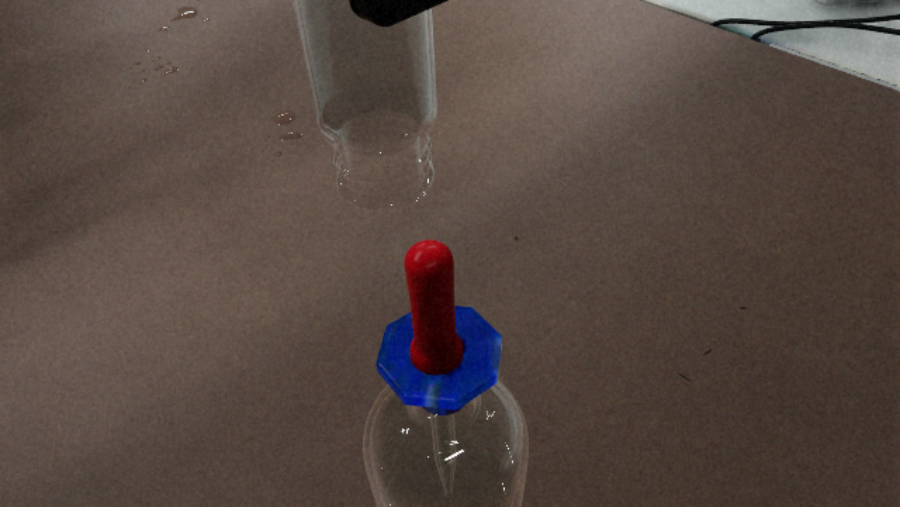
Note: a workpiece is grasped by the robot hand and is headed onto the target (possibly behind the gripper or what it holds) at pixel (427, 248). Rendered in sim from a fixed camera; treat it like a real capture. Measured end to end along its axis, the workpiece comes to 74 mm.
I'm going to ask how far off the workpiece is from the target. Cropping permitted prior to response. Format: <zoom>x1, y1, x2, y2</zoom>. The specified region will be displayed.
<zoom>220, 0, 520, 300</zoom>
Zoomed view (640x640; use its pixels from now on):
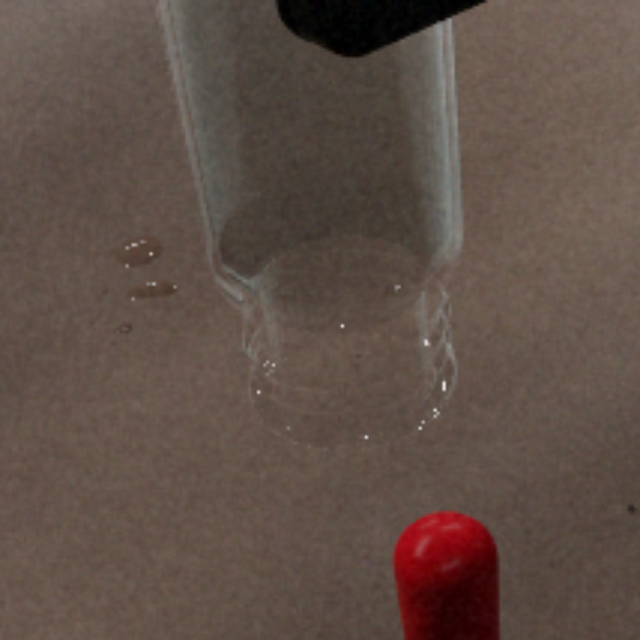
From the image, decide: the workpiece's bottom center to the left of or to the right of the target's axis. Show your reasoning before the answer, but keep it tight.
Bottom at (354, 387), target at (443, 529)
Gap along the axis ≈ 16.7 mm
Pushed straight on, it lands at (368, 496)
Its miss has a component of 70.8 px left
Scale that way ≈ 8.41 px/mm
Offset = 70.8 / 8.41 = 8.4 mm
Answer: left
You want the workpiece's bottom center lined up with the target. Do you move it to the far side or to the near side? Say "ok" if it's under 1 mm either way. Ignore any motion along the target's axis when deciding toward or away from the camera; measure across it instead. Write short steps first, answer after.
Bottom at (354, 387), target at (443, 529)
Gap along the axis ≈ 16.7 mm
Pushed straight on, it lands at (368, 496)
Its miss has a component of 40.6 px to the far side
Scale that way ≈ 5.76 px/mm
Offset = 40.6 / 5.76 = 7.0 mm
Answer: near side
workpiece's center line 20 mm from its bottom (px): (334, 233)
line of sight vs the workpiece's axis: 52°
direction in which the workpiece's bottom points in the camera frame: [0.04, 0.72, 0.70]
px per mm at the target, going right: 8.5
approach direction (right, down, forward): [0.04, 0.71, 0.70]
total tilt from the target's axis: 0°
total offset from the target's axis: 11.0 mm
